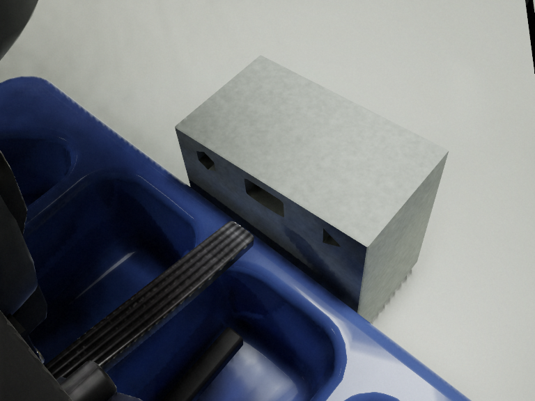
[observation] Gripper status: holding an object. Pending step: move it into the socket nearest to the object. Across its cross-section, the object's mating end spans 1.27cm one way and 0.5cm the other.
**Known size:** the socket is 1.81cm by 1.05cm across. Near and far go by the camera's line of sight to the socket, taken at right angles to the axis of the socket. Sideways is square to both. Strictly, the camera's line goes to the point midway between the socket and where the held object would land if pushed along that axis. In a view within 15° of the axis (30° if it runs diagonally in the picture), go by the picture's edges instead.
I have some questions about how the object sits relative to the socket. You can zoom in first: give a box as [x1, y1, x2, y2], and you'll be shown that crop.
[100, 130, 310, 340]
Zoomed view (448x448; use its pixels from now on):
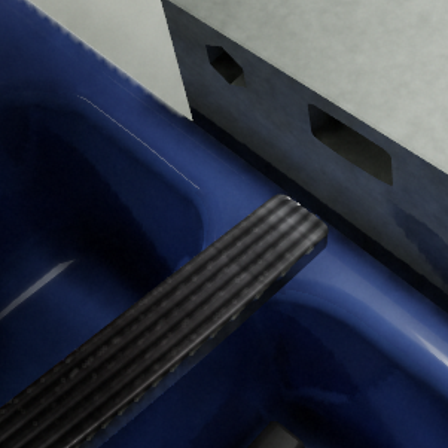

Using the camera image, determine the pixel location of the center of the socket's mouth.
(350,145)

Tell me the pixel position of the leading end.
(305,217)

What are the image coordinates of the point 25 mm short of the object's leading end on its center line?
(193,308)

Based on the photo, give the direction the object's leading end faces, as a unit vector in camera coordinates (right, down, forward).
[0.66, -0.53, 0.53]

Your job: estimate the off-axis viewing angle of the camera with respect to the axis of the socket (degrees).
65°

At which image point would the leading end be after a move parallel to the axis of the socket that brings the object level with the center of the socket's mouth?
(363,157)

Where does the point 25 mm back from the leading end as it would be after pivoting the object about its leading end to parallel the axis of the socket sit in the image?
(199,324)

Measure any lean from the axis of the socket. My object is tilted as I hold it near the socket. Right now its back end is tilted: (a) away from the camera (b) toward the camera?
b

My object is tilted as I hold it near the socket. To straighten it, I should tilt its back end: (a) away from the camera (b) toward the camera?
a

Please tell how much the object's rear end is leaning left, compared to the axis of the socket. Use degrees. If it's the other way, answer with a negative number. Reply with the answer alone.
5

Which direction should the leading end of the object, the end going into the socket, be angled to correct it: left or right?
left

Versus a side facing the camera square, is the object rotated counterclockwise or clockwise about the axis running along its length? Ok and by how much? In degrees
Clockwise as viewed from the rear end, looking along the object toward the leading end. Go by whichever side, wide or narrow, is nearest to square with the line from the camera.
counterclockwise, 28°
